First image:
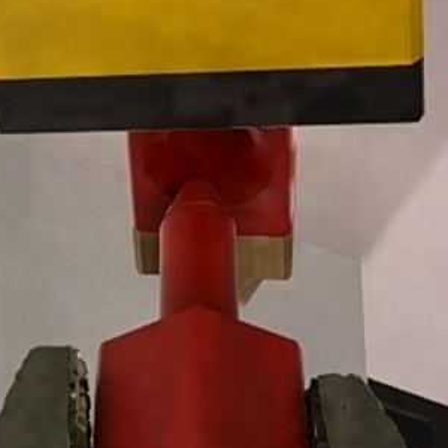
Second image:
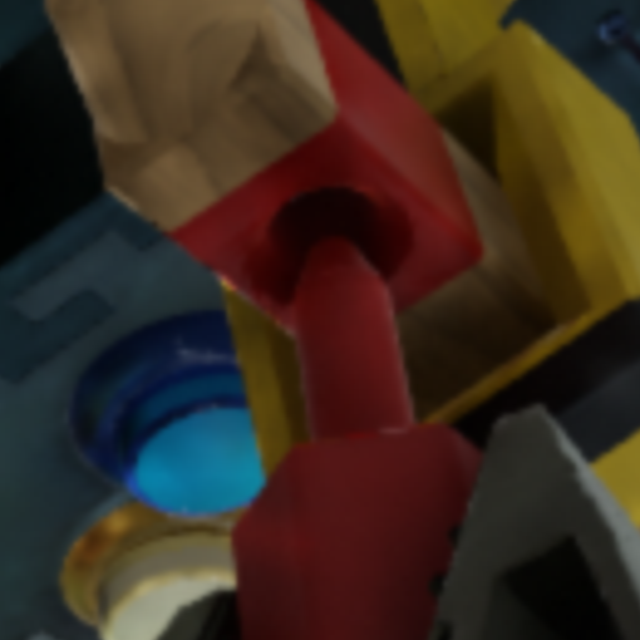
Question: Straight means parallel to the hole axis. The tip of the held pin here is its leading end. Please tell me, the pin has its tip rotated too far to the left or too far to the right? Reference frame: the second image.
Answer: Too far to the right.
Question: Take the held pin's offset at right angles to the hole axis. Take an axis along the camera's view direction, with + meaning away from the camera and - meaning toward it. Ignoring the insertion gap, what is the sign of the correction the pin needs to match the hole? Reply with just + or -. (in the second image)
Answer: +
